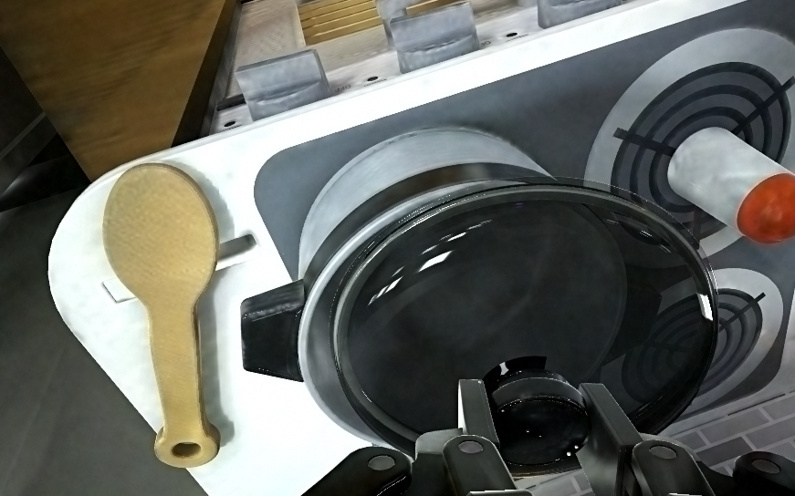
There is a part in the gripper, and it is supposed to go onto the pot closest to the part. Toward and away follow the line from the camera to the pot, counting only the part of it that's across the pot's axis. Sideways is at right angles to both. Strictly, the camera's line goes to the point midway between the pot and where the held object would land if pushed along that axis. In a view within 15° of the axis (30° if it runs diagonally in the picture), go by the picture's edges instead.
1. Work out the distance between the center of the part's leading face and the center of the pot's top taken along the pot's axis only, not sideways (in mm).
24.6 mm
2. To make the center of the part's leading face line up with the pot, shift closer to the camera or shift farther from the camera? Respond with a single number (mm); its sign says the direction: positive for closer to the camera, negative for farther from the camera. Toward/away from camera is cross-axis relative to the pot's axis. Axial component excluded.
-13.6
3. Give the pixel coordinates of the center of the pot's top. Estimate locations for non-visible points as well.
[471, 338]
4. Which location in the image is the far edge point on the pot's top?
[520, 431]
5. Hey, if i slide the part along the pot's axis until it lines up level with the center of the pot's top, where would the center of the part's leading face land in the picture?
[494, 295]
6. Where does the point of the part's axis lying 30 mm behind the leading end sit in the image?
[533, 417]
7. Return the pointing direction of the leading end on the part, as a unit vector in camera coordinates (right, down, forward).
[-0.01, -0.60, 0.80]
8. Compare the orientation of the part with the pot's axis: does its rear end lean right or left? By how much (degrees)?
left, 13 degrees
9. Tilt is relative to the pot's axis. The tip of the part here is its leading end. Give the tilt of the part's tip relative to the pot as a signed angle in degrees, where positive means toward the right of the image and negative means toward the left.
+13°
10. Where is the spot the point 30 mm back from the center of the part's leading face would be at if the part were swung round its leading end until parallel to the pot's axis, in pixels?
[558, 411]
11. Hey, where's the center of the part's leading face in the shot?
[519, 341]
